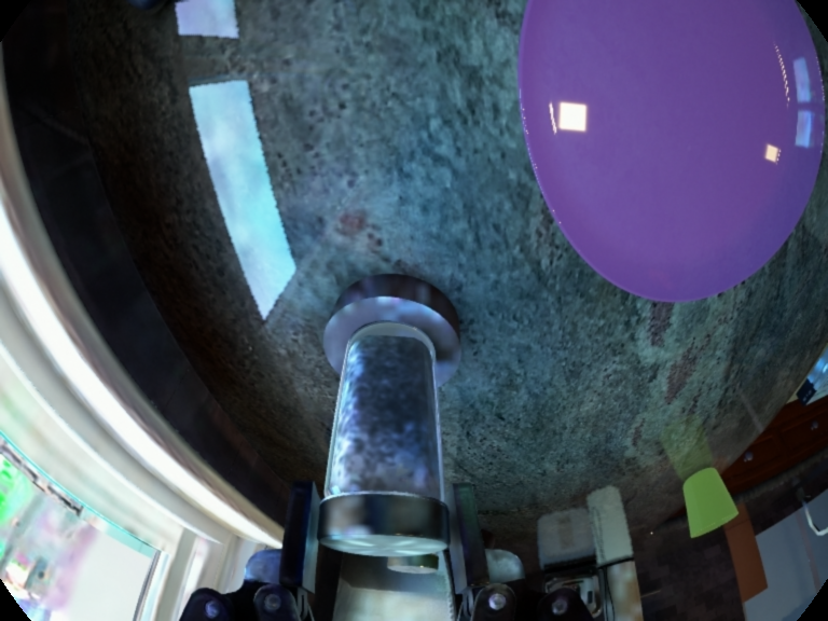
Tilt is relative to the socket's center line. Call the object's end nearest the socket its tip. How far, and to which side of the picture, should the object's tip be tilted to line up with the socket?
4.8° to the right
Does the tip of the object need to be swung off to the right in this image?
Yes.
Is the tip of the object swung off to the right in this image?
No.
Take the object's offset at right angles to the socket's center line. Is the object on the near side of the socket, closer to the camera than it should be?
Yes
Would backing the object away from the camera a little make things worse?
No
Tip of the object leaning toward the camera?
Yes
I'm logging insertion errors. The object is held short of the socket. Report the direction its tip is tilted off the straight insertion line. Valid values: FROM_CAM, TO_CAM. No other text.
TO_CAM
